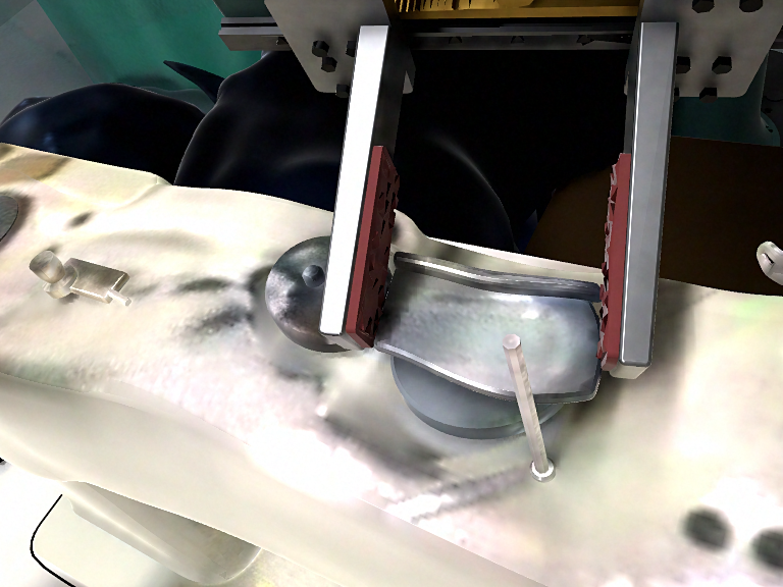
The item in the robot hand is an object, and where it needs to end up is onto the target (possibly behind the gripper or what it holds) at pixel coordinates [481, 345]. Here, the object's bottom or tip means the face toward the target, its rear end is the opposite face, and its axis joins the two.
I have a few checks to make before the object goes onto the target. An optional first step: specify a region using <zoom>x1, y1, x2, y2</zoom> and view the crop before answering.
<zoom>310, 170, 700, 560</zoom>
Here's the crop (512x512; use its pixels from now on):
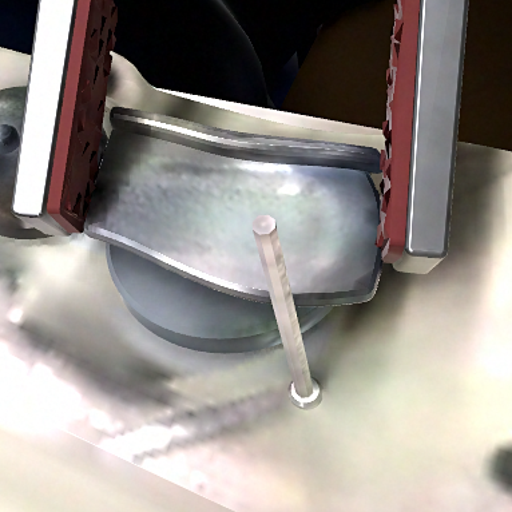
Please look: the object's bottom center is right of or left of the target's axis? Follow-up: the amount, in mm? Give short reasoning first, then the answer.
Bottom at (225, 212), target at (225, 229)
Gap along the axis ≈ 4.8 mm
Pushed straight on, it lands at (229, 228)
Its miss has a component of 4.6 px right
Scale that way ≈ 6.07 px/mm
Offset = 4.6 / 6.07 = 0.8 mm
So: 0.8 mm right
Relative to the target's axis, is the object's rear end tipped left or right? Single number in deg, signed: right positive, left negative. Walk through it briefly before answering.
Bottom at (225, 212)
10 mm back along its center line: (224, 168)
If it were straight, that would be at (215, 175)
The difference has a component of 10.5 px right
At about 6.56 px/mm, that's 10.5 / 6.56 = 1.6 mm
Its rear end leans asin(1.6 / 10) = 9° that way, so its bottom points left
So: 9
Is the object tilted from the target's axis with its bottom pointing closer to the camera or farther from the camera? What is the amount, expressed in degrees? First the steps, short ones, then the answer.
If it were straight, the object would be seen about 36° from end-on
It's seen about 42° from end-on
Its rear end leans 42 - 36 = 6° farther from the camera, so its bottom points closer to the camera
So: 6° closer
